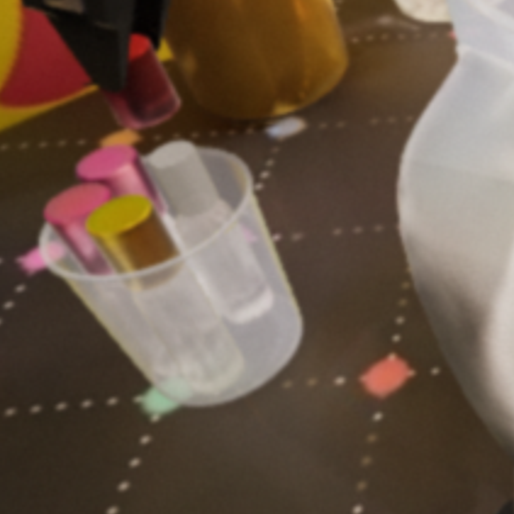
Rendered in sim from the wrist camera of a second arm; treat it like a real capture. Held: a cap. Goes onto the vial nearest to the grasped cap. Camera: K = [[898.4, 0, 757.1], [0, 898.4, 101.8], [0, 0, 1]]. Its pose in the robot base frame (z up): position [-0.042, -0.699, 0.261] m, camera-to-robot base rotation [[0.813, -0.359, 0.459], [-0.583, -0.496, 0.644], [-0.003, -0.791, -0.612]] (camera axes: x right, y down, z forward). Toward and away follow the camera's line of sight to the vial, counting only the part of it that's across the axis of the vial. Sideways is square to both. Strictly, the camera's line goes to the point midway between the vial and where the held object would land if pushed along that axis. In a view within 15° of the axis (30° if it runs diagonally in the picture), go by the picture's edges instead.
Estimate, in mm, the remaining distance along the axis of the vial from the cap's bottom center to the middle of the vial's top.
13.1 mm

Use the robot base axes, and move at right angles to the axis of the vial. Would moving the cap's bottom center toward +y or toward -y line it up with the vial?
-y

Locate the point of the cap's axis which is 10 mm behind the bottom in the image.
(135, 85)

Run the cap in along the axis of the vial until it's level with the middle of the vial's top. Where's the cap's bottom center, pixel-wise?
(166, 143)

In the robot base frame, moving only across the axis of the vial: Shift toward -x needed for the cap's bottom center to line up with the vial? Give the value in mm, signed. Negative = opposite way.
-0.4

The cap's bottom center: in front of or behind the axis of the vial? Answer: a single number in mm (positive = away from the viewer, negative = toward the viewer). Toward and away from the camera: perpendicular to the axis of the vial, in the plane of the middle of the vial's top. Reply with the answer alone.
6.1

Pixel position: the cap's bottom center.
(149, 111)

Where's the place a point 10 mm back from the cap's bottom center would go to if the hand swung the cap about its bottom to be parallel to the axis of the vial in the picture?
(135, 85)

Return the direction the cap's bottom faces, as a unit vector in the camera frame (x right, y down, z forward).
[0.00, 0.79, 0.61]

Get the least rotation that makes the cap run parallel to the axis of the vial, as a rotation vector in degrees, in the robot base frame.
[0, 0, 0]

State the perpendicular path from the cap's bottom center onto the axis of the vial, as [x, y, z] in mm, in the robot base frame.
[0.4, -6.1, 0.0]
